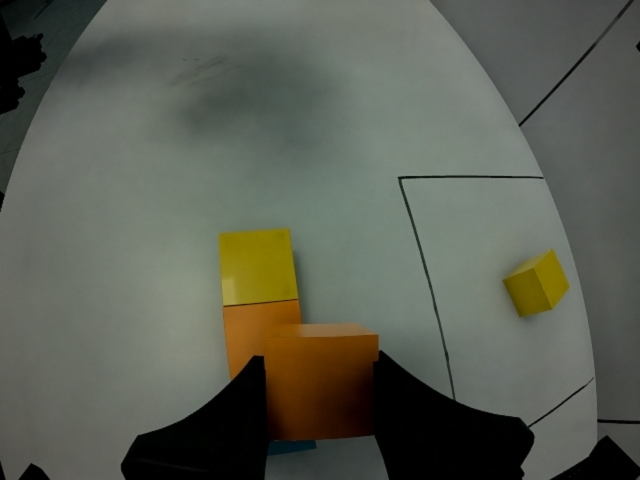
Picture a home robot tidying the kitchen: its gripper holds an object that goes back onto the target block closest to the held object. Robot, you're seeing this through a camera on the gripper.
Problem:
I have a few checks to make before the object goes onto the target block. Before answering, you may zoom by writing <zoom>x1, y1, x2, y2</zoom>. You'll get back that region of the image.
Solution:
<zoom>200, 230, 450, 480</zoom>
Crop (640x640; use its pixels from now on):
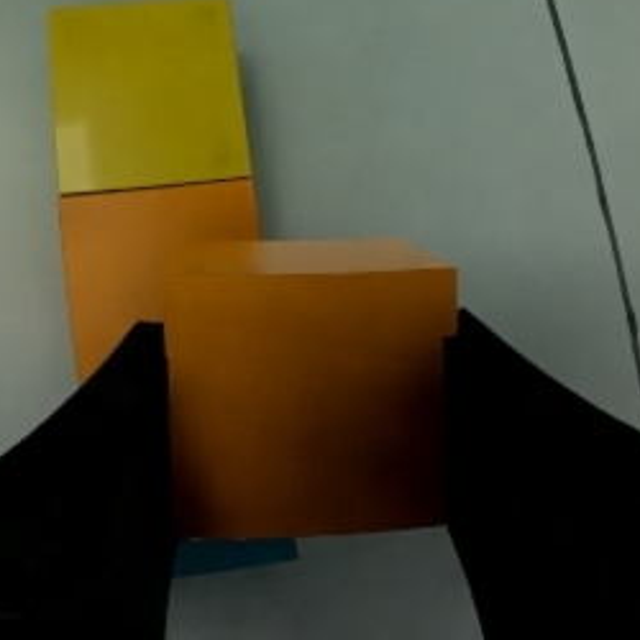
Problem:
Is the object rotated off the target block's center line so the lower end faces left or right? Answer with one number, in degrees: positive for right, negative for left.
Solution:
6
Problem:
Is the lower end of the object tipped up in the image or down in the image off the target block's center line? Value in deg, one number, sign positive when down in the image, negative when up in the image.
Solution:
-11
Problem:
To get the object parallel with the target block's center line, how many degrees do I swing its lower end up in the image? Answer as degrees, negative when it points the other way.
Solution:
-11
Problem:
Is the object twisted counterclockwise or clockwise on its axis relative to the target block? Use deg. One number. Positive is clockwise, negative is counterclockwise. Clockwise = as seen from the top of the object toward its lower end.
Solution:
7
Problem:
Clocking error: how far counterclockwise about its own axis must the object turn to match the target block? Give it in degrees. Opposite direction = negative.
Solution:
7
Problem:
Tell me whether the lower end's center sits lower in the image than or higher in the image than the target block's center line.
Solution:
lower
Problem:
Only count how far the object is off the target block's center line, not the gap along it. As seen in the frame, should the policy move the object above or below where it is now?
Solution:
Above
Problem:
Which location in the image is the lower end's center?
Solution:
[294, 344]
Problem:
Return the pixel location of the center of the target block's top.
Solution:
[167, 287]
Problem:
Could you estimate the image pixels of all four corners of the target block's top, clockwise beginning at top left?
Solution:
[55, 195], [253, 176], [283, 373], [79, 397]
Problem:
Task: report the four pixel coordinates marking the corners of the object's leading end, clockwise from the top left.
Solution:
[184, 241], [399, 237], [399, 435], [190, 443]
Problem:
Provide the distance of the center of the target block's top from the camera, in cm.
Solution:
15.4 cm
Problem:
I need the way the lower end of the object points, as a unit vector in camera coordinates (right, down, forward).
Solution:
[-0.08, 0.17, 0.98]
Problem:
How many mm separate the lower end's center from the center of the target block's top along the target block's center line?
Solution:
Hard to tell when looking along the axis: about 8 to 24 mm. A look from the side would settle it.
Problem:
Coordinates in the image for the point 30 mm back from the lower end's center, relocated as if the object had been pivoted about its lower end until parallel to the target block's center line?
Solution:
[329, 355]
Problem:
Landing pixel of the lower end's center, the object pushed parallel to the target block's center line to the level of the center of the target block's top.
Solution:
[285, 341]
